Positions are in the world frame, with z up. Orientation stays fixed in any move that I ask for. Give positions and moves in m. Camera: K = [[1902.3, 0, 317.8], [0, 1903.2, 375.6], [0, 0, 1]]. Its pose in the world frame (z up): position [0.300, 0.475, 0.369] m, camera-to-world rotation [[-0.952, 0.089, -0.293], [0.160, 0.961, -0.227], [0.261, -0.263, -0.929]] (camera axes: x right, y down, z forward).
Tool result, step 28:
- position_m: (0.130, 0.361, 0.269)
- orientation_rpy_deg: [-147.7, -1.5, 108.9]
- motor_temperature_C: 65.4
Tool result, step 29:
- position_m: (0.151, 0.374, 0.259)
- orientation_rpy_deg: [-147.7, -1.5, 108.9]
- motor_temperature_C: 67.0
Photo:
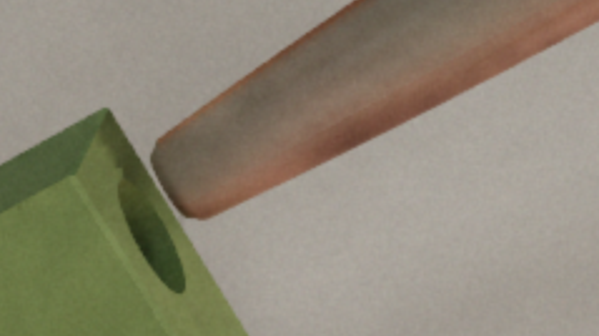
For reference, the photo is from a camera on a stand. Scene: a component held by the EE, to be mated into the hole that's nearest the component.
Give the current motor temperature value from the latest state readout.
67.0 C

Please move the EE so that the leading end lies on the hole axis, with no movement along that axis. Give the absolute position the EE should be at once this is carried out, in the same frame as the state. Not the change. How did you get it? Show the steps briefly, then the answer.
Now at (0.151, 0.374, 0.259)
Move by (0.000, 0.004, 0.002)
x: 0.151 + 0.000 = 0.151
y: 0.374 + 0.004 = 0.378
z: 0.259 + 0.002 = 0.261
Final answer: (0.151, 0.378, 0.261)

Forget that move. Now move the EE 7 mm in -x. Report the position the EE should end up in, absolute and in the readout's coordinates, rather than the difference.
(0.144, 0.374, 0.259)
